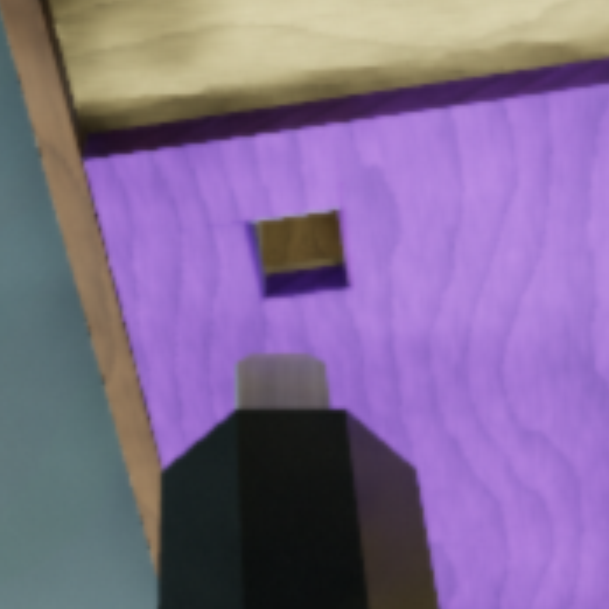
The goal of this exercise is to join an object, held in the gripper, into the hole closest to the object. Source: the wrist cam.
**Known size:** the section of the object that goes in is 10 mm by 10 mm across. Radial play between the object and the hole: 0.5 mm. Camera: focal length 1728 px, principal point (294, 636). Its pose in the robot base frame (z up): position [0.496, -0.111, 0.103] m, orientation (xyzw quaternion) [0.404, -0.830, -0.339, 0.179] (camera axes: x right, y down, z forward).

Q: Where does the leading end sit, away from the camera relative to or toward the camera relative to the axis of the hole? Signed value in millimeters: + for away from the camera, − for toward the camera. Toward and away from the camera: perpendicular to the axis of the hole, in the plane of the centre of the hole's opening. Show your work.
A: Leading end at (278, 379), hole at (300, 256)
Gap along the axis ≈ 32.5 mm
Pushed straight in, it lands at (273, 225)
Its miss has a component of 32.9 px toward the camera
Scale that way ≈ 6.79 px/mm
Offset = 32.9 / 6.79 = 4.8 mm
=> -4.8
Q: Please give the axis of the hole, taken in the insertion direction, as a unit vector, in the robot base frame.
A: [0.00, 0.00, -1.00]
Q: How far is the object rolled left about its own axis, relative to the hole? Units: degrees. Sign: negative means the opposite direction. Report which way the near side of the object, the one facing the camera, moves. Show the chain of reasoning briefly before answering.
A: Across its leading end, its midline runs from (242, 379) to (314, 379)
Matched to the hole, that would run from (243, 384) to (313, 374)
So it's rolled about 10° right
=> -10
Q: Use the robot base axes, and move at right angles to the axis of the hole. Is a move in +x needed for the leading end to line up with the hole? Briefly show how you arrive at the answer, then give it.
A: Move right ≈ 3.2 mm, along [-0.58, -0.81, 0.00]
Move away from the camera ≈ 4.8 mm, along [-0.81, 0.58, 0.00]
x: 3.2 × -0.58 + 4.8 × -0.81 = -5.7 mm
=> no
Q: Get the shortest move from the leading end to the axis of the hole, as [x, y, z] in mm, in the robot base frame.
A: [-5.8, 0.2, 0.0]
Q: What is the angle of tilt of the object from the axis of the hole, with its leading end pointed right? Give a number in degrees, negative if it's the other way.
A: -1
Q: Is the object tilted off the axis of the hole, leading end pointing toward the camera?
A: no
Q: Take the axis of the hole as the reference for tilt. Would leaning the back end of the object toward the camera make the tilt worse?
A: Yes
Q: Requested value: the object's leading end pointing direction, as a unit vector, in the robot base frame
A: [-0.02, 0.04, -1.00]
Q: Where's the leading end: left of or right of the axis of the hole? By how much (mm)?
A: 3.2 mm left
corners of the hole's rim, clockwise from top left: (248, 223), (339, 211), (350, 288), (262, 300)
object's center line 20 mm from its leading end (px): (286, 487)
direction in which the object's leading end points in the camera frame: [-0.05, -0.68, 0.74]
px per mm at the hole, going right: 7.8
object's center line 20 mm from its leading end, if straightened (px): (281, 493)
